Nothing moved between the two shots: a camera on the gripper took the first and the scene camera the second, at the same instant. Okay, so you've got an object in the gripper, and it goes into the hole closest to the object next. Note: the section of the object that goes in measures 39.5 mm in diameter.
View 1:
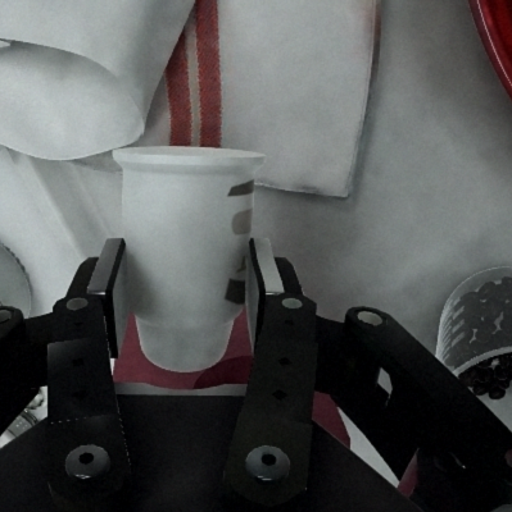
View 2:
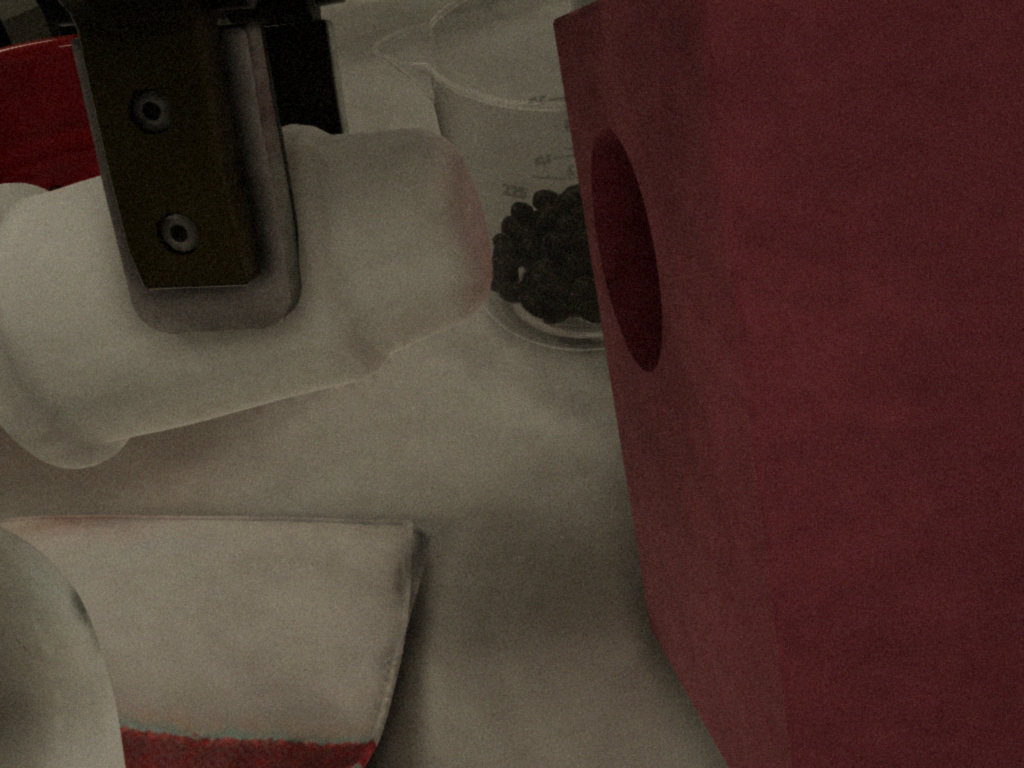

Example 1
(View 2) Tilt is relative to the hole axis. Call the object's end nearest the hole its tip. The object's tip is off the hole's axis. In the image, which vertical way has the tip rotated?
Up
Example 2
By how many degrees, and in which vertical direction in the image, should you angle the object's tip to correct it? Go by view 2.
3° down
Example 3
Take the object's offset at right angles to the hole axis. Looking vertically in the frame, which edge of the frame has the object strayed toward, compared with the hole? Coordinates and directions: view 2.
The top edge
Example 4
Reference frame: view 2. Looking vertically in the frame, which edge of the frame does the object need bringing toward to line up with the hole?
The bottom edge
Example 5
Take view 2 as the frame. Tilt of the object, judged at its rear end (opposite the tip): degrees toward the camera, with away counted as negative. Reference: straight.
-14°
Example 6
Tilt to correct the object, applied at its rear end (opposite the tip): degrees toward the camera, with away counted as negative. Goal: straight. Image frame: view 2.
14°
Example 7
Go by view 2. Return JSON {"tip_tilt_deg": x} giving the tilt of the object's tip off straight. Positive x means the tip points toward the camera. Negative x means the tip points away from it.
{"tip_tilt_deg": 14}
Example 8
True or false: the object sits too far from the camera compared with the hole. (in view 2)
False
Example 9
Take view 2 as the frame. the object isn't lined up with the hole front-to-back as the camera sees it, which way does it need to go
back, away from the camera
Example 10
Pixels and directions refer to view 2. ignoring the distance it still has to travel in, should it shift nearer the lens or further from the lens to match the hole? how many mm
further from the lens, 21.7 mm
